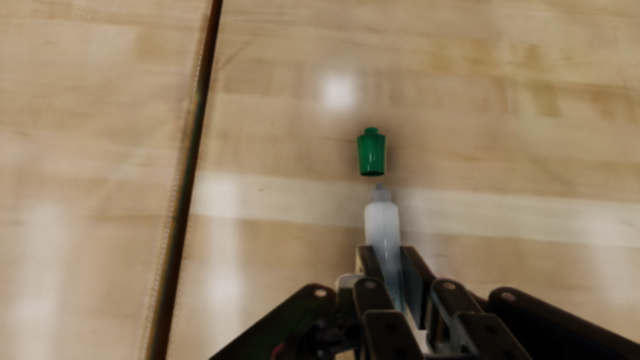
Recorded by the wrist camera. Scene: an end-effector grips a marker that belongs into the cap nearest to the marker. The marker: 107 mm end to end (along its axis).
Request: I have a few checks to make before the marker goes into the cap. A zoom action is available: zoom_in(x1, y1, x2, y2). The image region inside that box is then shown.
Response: zoom_in(330, 130, 470, 270)
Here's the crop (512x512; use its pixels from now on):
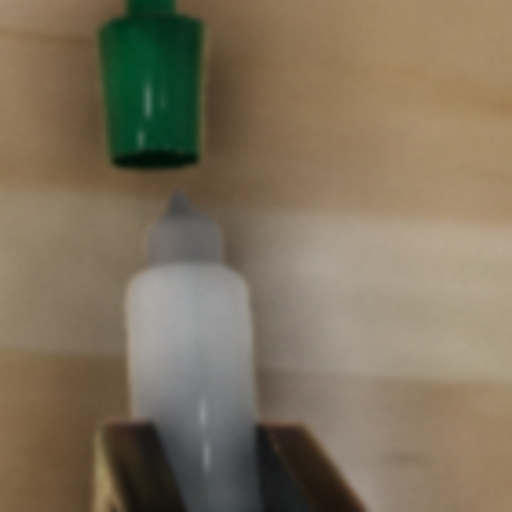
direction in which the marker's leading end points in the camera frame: [0.02, -0.89, 0.45]
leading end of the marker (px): (179, 189)
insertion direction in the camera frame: [0.01, -0.98, 0.21]
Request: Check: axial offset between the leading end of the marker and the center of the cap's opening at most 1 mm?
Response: no
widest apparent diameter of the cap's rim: 87 px
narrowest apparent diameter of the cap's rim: 19 px
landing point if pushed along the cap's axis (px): (178, 152)
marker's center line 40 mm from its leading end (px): (196, 448)
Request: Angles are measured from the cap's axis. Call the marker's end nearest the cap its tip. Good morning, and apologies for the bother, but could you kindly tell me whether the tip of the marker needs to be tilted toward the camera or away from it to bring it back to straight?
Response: Toward
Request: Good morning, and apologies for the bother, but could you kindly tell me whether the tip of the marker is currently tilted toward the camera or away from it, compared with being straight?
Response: Away
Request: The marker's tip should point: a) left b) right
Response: b
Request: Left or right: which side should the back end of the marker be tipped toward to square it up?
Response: Left
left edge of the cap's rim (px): (110, 161)
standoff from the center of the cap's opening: 6 mm
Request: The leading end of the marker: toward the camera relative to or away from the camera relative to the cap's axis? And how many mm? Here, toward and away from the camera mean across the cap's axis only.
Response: Can't tell exactly from this view: probably between 14 mm toward and 3 mm toward. I'd look again from closer, or from another side.
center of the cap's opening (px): (154, 160)
